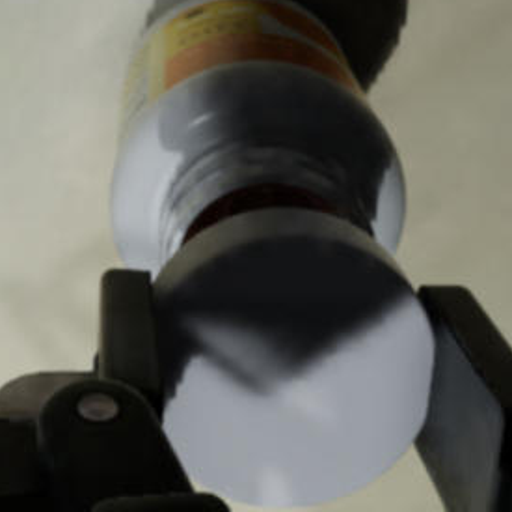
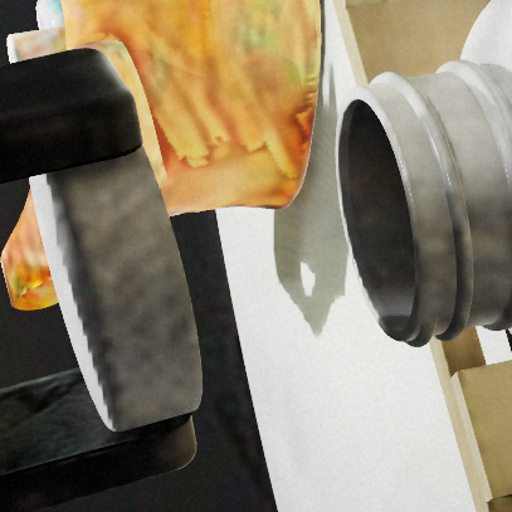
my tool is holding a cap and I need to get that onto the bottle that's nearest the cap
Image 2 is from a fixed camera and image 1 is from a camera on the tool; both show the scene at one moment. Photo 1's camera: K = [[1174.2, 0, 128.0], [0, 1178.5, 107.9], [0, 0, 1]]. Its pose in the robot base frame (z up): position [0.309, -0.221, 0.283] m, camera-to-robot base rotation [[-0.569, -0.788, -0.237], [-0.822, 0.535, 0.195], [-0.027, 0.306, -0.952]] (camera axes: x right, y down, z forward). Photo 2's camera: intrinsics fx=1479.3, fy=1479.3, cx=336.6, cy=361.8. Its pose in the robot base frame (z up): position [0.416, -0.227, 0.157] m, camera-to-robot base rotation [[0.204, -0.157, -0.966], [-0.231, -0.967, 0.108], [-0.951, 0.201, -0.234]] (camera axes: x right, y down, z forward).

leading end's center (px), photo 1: (277, 341)
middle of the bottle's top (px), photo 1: (269, 270)
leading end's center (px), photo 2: (152, 258)
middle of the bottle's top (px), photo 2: (373, 216)
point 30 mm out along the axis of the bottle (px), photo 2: (157, 257)
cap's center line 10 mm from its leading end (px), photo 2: (75, 277)
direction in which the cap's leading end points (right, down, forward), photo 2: [0.93, -0.27, 0.26]
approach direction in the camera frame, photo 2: [0.95, -0.20, 0.23]
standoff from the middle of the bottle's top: 31.3 mm
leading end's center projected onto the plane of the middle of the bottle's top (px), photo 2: (382, 214)
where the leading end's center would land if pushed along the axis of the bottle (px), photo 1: (260, 249)

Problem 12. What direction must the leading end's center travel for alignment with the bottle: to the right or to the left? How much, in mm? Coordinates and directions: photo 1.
right, 0.8 mm

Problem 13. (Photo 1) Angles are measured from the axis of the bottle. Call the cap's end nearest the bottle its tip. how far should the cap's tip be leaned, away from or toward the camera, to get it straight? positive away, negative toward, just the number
-3°

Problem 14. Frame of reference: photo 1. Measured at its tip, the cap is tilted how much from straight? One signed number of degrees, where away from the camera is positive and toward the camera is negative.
+3°

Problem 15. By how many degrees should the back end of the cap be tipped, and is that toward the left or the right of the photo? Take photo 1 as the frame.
3°, toward the left.

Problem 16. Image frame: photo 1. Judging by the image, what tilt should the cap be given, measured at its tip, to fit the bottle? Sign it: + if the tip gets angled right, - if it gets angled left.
3°

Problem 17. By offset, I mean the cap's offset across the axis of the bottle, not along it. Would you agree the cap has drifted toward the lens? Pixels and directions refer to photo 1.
Yes

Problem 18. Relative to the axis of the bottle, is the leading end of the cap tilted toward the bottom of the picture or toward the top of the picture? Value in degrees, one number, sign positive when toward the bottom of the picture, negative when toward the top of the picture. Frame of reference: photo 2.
-4

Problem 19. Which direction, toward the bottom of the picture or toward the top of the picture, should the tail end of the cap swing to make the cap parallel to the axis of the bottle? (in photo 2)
up
